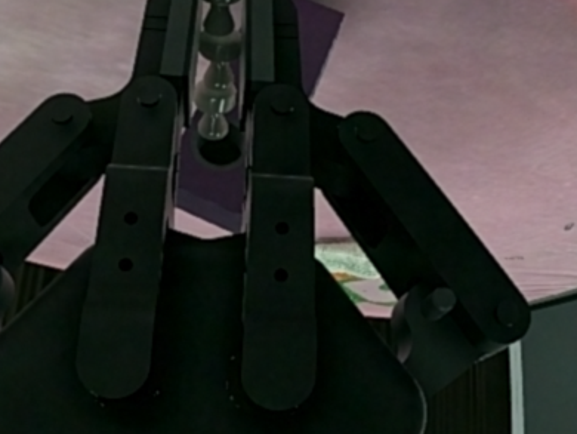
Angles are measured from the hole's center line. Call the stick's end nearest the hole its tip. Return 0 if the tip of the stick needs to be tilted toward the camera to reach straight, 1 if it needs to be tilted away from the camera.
1
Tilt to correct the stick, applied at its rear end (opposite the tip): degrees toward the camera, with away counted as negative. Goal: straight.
31°
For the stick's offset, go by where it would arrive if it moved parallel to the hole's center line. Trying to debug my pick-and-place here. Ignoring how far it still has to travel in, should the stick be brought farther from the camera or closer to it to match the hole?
Farther
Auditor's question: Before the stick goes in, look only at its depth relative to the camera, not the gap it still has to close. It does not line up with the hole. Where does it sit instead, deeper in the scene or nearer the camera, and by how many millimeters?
Nearer the camera, 14.4 mm
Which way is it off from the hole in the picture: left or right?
Left
